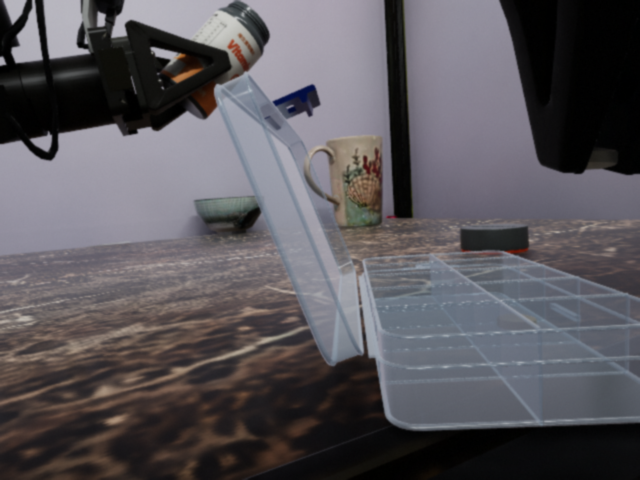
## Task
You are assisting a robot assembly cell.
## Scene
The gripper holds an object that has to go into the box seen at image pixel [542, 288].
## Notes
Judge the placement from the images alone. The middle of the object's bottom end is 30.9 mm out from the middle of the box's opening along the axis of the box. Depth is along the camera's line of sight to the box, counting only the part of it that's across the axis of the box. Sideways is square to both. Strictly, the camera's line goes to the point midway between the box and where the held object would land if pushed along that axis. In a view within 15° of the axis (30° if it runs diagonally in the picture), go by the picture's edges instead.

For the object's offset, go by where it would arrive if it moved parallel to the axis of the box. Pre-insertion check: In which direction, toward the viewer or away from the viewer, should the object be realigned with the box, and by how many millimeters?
Away from the viewer, 15.3 mm
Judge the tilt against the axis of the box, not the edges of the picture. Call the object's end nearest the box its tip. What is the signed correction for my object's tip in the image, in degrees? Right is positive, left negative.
4°
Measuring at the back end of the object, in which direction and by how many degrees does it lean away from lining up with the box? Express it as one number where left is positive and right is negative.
-4°
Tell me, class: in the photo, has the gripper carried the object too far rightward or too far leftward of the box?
It has carried it too far rightward.
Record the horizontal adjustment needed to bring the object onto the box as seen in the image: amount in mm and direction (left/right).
10.3 mm left
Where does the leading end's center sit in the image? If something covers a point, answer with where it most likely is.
(586, 169)
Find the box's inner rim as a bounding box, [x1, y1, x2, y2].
[474, 277, 625, 300]
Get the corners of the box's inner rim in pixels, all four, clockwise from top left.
(474, 283), (577, 277), (625, 294), (500, 300)
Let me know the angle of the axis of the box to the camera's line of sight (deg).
78°
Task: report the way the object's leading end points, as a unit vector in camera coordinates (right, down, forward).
[-0.02, 1.00, 0.10]
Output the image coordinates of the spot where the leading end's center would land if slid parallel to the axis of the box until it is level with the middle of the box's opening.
(588, 302)
